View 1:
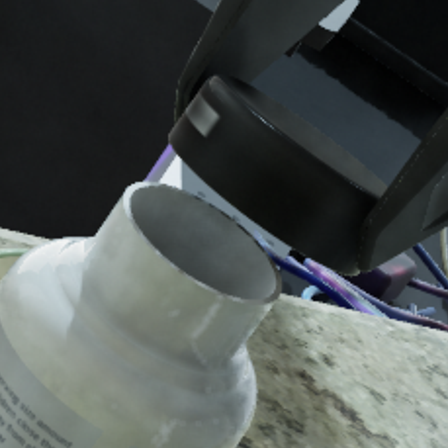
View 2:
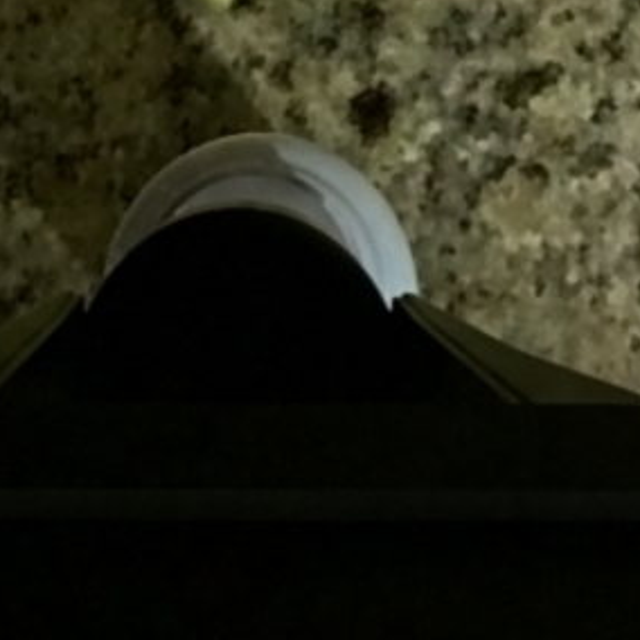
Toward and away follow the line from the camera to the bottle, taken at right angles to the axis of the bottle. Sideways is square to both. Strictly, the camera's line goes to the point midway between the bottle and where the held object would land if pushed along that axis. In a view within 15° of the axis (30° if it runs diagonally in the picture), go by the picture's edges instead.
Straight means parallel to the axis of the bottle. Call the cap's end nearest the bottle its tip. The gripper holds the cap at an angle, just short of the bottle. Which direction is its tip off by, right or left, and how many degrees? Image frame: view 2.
Left, 3 degrees
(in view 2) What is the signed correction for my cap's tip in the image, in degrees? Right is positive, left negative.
3°
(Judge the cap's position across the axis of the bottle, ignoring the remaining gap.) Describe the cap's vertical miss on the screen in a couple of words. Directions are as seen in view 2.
Too far down
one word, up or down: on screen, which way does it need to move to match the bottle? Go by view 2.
up
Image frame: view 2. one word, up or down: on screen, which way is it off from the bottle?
down
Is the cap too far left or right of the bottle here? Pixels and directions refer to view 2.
left
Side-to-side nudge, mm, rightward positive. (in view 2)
1 mm
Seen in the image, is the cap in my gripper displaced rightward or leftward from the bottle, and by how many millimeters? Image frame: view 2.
Leftward, 1 mm
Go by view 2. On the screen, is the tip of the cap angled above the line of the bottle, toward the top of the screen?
Yes
